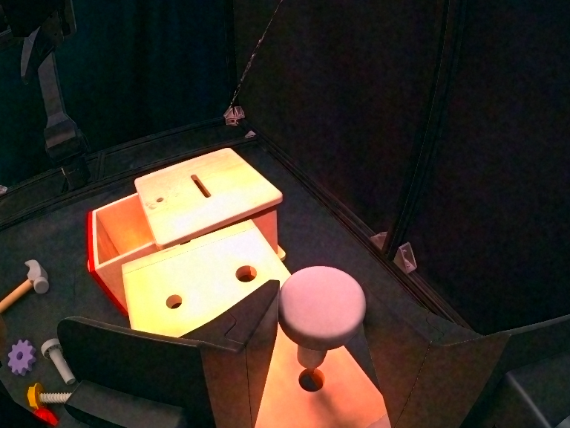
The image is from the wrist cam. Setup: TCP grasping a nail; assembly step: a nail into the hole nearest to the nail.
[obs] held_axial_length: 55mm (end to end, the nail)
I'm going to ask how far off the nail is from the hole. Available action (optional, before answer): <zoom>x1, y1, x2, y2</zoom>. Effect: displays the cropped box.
<zoom>240, 288, 380, 428</zoom>
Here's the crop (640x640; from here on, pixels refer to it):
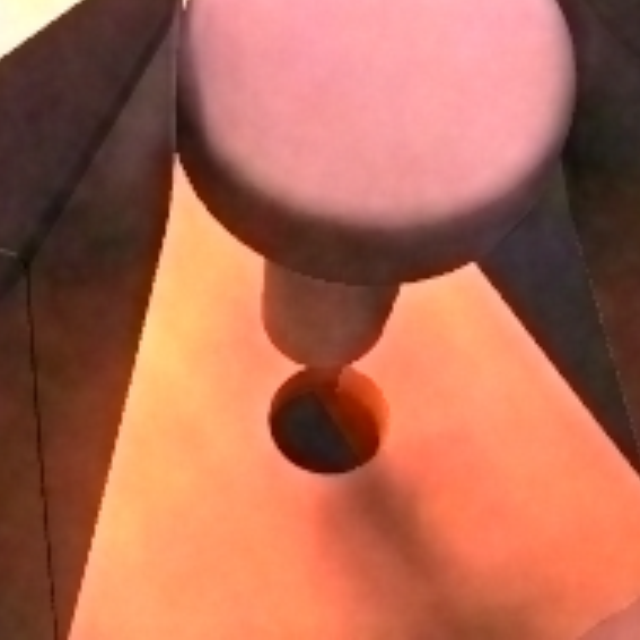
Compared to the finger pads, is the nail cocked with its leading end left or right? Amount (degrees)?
0 degrees
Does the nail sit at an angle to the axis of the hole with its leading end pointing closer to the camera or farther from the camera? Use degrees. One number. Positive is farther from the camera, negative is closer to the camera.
-1
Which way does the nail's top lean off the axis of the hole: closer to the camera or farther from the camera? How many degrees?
farther, 1 degree
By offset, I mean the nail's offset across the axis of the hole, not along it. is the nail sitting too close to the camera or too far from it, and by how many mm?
too far from the camera, 3 mm
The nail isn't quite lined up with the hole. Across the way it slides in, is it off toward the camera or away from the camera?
away
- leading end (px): (323, 313)
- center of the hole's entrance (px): (329, 418)
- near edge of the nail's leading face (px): (309, 368)
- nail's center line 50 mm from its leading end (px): (373, 80)
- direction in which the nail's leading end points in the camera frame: [-0.01, 0.78, 0.63]
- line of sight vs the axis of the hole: 17 degrees
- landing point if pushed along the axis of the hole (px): (306, 393)
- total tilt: 1 degree
